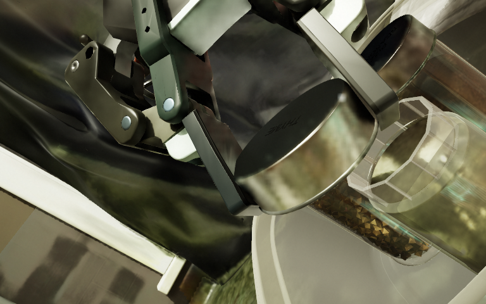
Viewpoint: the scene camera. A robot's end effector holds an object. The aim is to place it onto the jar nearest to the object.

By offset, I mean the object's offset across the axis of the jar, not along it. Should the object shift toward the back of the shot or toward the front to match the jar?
Toward the back
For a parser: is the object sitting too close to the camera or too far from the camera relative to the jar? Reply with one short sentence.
It is too close to the camera.
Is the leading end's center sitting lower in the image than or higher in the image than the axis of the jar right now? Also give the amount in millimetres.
17.0 mm lower
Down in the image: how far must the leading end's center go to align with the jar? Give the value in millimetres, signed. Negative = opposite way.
-17.0
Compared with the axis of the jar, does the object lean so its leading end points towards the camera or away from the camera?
away
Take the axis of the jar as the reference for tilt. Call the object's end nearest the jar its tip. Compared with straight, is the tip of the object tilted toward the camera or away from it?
The tip is tilted 2.6° away from the camera.
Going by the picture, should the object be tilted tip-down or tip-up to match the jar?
tip-up
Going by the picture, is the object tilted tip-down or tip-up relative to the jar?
tip-down
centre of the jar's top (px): (383, 143)
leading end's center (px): (312, 159)
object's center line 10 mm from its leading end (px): (292, 136)
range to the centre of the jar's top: 11.5 cm
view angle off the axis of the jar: 62.4°
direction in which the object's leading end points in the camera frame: [0.68, 0.70, 0.22]
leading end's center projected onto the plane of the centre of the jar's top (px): (364, 193)
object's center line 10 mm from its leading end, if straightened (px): (286, 142)
